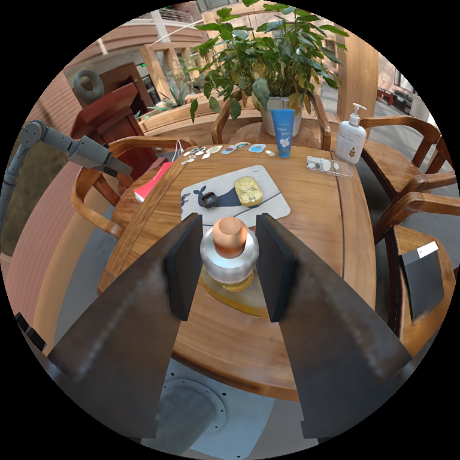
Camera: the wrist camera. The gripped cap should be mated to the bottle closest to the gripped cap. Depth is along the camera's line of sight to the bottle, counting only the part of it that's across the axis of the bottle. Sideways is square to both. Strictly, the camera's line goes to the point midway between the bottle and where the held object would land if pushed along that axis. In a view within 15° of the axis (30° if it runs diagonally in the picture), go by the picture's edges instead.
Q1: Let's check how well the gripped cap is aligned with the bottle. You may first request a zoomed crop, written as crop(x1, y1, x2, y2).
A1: crop(180, 200, 280, 300)
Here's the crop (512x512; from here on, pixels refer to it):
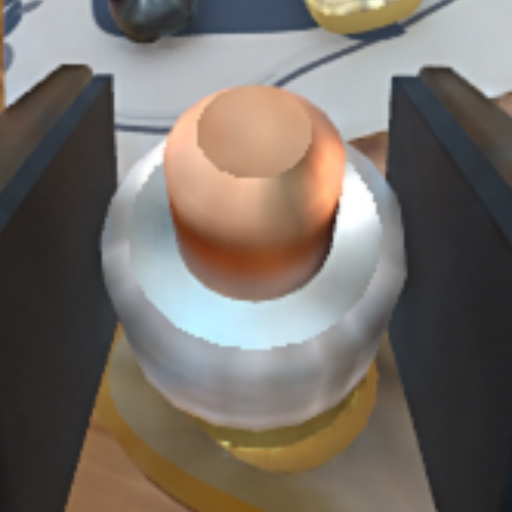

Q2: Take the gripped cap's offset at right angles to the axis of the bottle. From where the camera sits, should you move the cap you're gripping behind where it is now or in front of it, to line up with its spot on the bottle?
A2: In front

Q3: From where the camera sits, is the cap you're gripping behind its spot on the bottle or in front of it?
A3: Behind

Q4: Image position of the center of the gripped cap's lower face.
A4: (254, 304)

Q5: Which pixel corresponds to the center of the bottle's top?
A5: (265, 350)

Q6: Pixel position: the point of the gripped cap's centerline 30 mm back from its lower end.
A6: (254, 170)

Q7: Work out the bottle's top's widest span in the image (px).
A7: 202 px

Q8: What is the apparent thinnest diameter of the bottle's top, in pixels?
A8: 184 px

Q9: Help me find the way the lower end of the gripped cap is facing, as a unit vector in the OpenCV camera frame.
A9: [0.00, 0.55, 0.84]

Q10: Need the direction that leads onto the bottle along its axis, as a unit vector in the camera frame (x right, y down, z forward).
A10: [0.22, 0.53, 0.82]

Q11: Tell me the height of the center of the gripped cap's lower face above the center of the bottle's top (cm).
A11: 0.59 cm

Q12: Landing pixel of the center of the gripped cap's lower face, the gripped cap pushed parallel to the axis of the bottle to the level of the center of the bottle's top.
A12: (265, 321)

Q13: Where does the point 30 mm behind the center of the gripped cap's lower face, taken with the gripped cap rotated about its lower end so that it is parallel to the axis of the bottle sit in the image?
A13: (179, 178)
